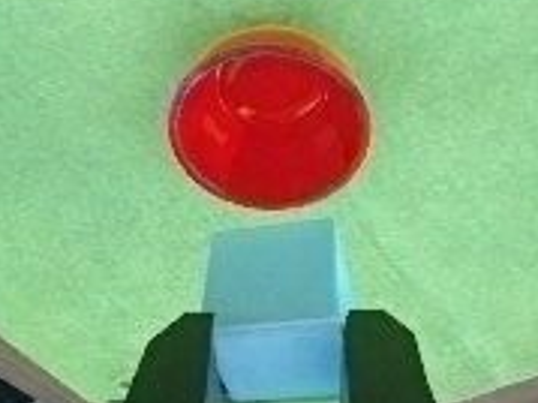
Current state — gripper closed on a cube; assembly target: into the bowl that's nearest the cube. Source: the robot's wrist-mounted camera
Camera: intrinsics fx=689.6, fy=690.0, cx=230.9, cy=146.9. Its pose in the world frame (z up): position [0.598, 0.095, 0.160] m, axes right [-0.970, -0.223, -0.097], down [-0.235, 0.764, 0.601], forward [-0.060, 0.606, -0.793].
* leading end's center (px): (283, 261)
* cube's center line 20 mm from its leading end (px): (281, 348)
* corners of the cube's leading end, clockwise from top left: (209, 230), (333, 215), (352, 290), (239, 302)
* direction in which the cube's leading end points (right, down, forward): [0.08, -0.65, 0.75]
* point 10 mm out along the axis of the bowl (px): (265, 162)
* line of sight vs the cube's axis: 50°
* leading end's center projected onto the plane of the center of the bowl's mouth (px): (288, 164)
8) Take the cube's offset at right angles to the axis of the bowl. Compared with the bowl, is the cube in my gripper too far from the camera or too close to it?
It's too far from the camera.
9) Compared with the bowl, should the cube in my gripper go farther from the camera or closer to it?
It should go closer to the camera.
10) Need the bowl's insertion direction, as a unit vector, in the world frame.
[0.00, 0.00, -1.00]
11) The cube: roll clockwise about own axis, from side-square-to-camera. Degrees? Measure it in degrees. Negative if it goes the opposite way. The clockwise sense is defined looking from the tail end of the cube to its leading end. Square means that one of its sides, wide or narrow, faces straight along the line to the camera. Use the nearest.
-13
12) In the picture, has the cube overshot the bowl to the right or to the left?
It has overshot to the right.
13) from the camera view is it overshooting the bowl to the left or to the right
to the right
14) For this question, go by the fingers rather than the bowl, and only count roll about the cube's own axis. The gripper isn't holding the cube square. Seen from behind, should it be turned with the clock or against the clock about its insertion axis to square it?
It should be turned with the clock.
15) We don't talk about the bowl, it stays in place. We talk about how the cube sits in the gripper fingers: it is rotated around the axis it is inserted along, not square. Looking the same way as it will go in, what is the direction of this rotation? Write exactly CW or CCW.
CCW
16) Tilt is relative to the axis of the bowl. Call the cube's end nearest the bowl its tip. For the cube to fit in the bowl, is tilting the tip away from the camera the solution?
Yes
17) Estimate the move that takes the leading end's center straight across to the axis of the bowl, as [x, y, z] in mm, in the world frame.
[6.8, -6.7, 0.0]
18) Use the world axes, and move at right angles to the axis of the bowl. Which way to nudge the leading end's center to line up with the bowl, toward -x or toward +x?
+x
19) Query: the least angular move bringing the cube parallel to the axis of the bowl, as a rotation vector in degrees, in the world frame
[3, 2, 0]
